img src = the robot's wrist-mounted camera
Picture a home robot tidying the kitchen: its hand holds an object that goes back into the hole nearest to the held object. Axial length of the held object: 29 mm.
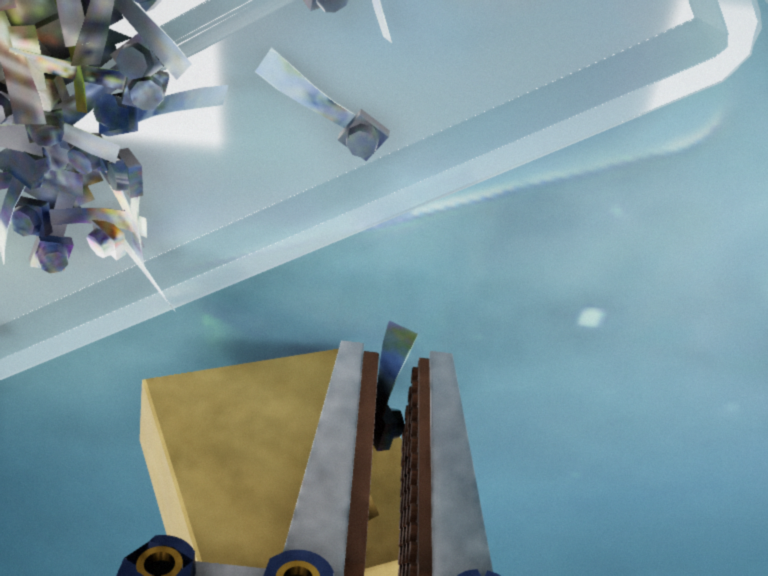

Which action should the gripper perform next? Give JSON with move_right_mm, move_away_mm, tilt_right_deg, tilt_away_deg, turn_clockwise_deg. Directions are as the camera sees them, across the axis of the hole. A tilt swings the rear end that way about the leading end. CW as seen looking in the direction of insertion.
{"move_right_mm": -3.7, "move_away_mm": -4.8, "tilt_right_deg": 0, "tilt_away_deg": -5, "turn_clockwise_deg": 0}
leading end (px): (381,437)
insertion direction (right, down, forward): [-0.19, 0.76, 0.62]
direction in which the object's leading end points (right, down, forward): [-0.21, 0.80, 0.56]
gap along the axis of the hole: 1.65 cm
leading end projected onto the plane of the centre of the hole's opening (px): (366,487)
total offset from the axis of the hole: 0.61 cm
